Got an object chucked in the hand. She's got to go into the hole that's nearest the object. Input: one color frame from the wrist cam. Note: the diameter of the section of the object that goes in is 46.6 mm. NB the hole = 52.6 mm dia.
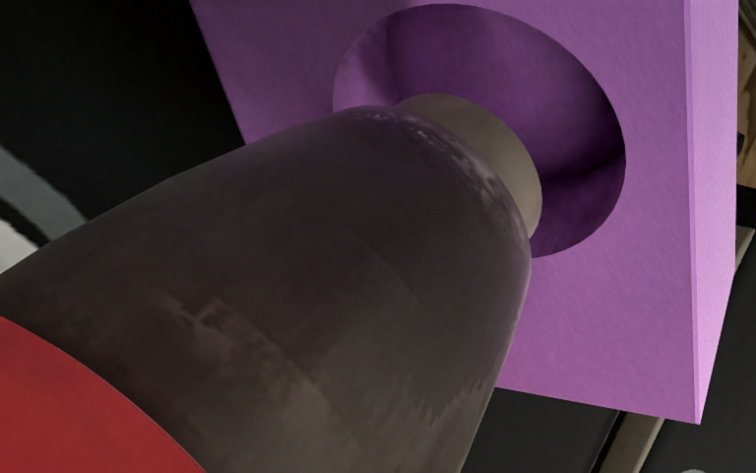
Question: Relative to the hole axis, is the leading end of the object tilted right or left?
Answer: Right
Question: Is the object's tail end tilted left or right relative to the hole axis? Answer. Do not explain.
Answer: Left
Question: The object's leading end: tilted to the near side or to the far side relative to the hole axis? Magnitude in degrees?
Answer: 1.3 degrees to the far side
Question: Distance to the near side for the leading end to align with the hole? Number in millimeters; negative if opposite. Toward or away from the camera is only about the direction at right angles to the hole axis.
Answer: 3.2
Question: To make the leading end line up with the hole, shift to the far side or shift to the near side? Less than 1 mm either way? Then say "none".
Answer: Near side
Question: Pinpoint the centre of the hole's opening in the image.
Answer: [470, 144]
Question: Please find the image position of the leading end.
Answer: [457, 176]
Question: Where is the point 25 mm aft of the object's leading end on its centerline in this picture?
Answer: [378, 257]
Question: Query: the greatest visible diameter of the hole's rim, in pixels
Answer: 310
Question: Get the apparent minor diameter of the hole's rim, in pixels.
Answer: 235
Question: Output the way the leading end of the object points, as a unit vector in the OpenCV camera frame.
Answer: [0.54, -0.54, 0.65]
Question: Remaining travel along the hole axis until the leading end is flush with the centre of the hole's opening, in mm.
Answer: 5.1 mm
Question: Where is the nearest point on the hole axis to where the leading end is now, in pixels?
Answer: [460, 161]
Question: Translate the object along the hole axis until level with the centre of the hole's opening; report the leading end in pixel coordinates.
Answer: [468, 158]
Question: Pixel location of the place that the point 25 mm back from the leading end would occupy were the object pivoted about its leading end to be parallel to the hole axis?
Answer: [400, 275]
